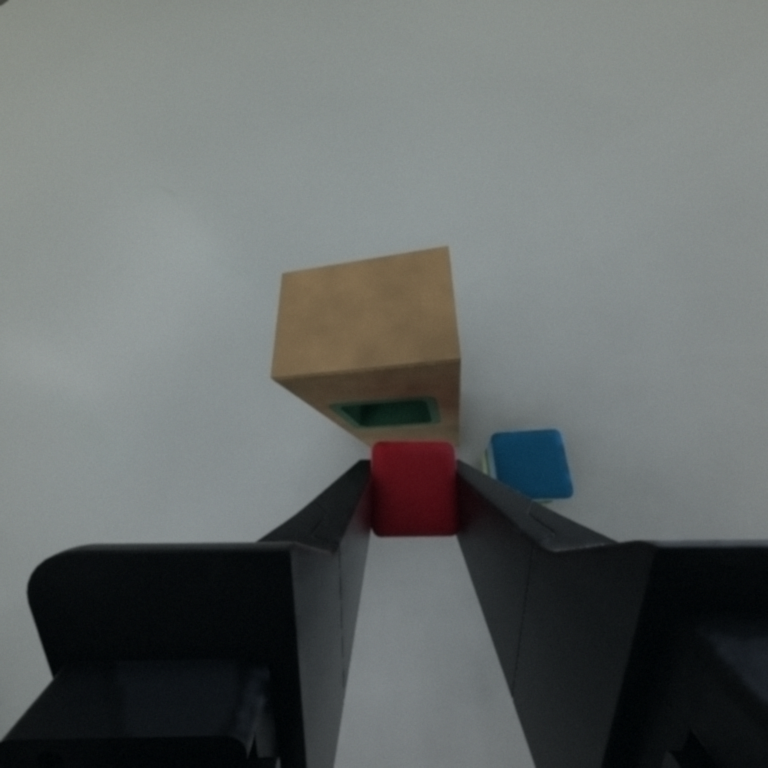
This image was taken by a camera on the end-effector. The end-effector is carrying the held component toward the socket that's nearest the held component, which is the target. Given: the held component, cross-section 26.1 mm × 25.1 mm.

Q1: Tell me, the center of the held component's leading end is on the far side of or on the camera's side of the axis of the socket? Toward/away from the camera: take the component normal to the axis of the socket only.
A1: Camera's side
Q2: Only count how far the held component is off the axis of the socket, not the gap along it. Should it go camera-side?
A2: No.
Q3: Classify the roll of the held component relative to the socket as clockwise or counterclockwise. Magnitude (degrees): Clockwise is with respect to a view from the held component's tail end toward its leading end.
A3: Clockwise, 16°
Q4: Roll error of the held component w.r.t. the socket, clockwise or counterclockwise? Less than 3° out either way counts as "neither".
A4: Clockwise
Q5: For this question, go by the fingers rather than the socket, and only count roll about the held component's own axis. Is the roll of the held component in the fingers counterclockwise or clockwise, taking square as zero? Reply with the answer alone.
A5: Clockwise
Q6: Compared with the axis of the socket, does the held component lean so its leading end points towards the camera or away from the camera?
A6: Towards
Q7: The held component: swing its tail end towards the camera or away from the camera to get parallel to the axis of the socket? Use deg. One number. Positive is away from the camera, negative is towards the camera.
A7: -5
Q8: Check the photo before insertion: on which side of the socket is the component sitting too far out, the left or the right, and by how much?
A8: The right, 6.3 mm
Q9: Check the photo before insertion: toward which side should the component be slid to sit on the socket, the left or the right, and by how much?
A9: The left, 6.3 mm
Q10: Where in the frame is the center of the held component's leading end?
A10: (408, 444)
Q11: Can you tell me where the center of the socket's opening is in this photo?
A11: (389, 415)
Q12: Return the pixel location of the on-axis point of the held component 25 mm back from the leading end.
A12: (410, 526)
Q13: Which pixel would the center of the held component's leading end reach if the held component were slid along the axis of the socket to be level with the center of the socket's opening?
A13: (407, 409)
